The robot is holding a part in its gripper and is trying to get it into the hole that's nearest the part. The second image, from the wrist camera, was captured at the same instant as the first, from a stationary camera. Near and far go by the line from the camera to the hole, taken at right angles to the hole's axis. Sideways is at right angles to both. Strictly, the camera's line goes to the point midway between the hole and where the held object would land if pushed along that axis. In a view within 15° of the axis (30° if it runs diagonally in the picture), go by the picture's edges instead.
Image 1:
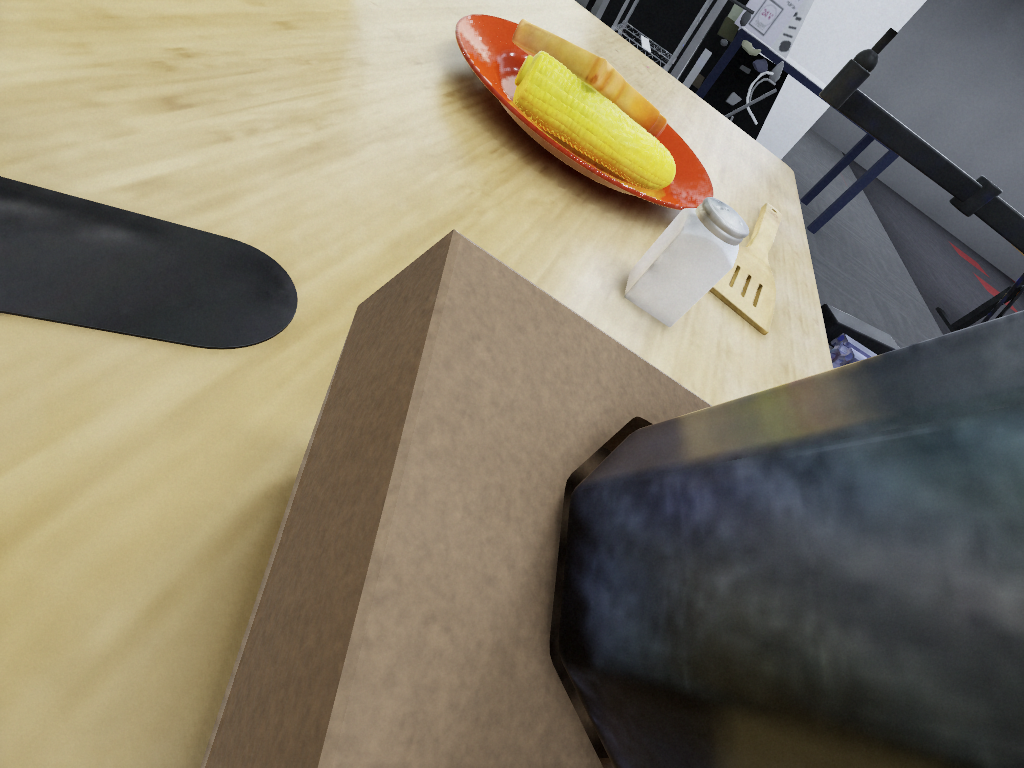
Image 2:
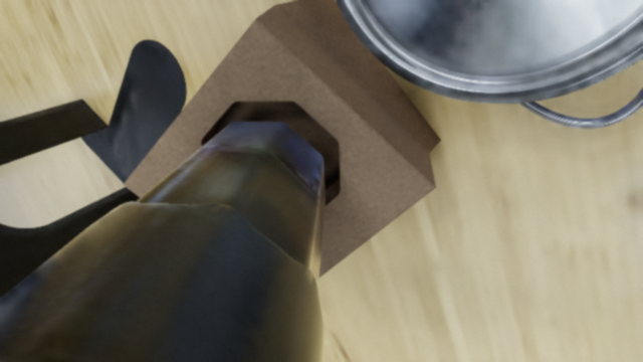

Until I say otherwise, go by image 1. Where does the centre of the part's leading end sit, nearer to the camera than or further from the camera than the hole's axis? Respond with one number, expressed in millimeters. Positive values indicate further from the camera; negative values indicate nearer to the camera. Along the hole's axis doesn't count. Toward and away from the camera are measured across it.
-4.9

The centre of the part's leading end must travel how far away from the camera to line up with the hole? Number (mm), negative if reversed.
+4.9

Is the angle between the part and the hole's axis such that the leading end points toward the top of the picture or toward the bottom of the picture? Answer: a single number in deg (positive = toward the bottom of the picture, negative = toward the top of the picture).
+1

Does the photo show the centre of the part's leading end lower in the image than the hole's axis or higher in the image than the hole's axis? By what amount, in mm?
lower, 0.5 mm

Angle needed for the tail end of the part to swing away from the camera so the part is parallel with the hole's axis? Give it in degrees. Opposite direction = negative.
-1
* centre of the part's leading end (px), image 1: (663, 593)
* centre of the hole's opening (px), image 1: (671, 590)
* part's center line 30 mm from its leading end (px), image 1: (877, 606)
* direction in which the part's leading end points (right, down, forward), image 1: [-0.67, 0.24, 0.70]
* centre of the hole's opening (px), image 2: (271, 167)
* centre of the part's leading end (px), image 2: (265, 177)
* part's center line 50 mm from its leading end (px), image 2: (229, 246)
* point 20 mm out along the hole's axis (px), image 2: (259, 190)
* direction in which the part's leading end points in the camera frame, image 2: [0.13, -0.46, 0.88]
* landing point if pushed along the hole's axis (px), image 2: (266, 175)
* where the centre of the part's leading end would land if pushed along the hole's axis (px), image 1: (655, 592)

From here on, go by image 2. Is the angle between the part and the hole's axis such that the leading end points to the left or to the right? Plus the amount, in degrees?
right, 1°
